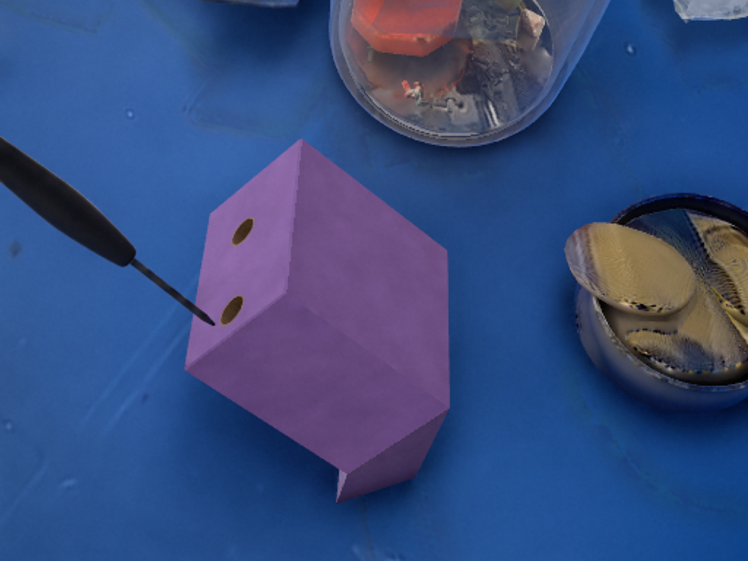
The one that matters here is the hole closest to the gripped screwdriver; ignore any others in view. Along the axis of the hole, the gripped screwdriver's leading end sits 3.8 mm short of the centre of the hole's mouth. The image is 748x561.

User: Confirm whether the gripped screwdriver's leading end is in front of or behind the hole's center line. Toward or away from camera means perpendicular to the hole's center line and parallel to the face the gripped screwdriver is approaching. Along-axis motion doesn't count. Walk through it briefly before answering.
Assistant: Leading end at [214, 325], hole at [231, 310]
Gap along the axis ≈ 3.8 mm
Pushed straight in, it lands at [227, 333]
Its miss has a component of 9.5 px toward the viewer
Scale that way ≈ 1.77 px/mm
Offset = 9.5 / 1.77 = 5.4 mm
So: in front
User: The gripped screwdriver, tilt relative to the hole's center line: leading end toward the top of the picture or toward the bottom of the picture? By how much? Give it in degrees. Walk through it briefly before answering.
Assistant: Leading end at [214, 325]
50 mm back along its center line: [40, 189]
If it were straight, that would be at [32, 203]
The difference has a component of 16.4 px toward the top of the picture
At about 4.76 px/mm, that's 16.4 / 4.76 = 3.4 mm
Its rear end leans asin(3.4 / 50) = 4° that way, so its leading end points toward the bottom of the picture
So: 4 degrees down
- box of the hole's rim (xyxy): [221, 296, 242, 324]
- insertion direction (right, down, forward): [0.72, 0.52, 0.46]
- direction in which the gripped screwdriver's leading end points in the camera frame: [0.69, 0.59, 0.42]
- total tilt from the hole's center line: 5 degrees
